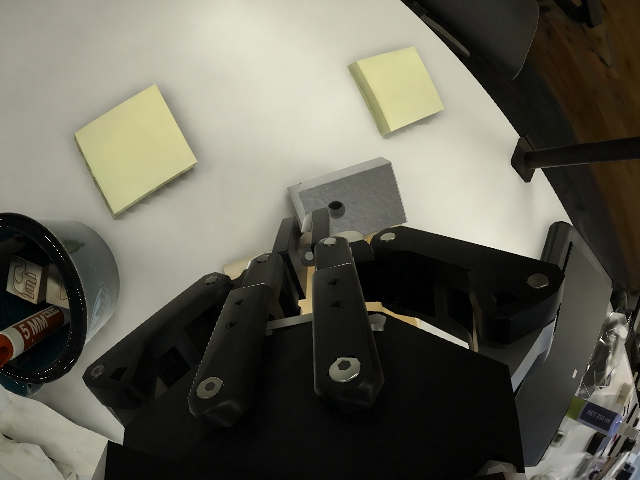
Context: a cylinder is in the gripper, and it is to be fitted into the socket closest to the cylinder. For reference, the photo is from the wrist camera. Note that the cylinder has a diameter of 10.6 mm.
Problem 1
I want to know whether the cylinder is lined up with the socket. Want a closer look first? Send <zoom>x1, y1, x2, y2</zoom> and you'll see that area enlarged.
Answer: <zoom>280, 170, 380, 270</zoom>
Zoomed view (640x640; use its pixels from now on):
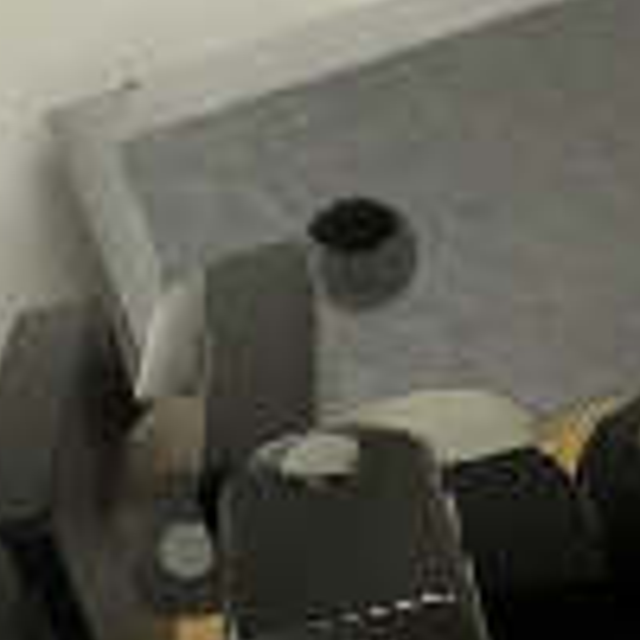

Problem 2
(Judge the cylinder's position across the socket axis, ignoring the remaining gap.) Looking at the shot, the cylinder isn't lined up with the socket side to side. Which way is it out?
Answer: Left

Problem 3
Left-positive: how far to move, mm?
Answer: -12.6 mm

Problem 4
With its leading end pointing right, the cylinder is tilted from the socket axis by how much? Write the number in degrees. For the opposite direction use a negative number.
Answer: 0
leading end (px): [214, 333]
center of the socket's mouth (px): [358, 256]
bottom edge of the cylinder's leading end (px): [215, 394]
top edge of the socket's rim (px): [359, 198]
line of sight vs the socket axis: 14°
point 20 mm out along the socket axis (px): [365, 313]

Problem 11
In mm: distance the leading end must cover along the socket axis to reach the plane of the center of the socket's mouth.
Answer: Hard to tell when looking along the axis: about 24 to 45 mm. A look from the side would help.
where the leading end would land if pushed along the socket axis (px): [225, 253]
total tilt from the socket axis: 2°
